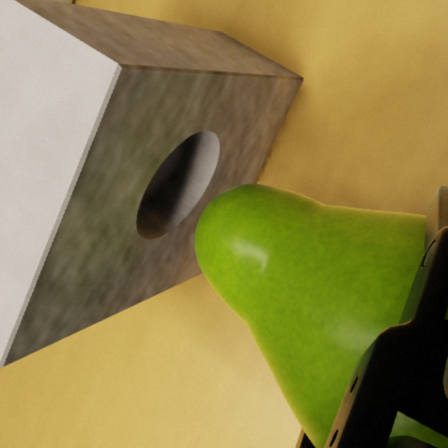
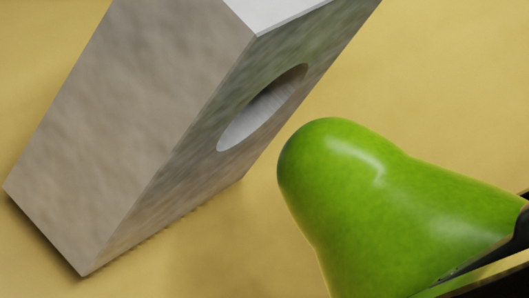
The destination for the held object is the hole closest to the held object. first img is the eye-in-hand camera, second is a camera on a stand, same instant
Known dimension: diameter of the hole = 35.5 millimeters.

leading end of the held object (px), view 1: (209, 212)
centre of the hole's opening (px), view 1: (180, 185)
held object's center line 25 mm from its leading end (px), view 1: (283, 261)
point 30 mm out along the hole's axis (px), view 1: (265, 242)
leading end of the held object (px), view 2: (295, 134)
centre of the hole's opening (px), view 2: (262, 107)
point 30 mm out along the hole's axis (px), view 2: (335, 183)
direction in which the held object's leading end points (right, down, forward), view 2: [-0.69, -0.70, 0.19]
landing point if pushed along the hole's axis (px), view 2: (265, 103)
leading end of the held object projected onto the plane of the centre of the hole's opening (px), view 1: (174, 189)

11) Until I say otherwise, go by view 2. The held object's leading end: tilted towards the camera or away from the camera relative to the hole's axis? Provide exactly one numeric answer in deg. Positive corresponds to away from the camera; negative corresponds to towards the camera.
1

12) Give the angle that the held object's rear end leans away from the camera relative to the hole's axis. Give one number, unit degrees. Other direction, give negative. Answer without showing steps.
-1
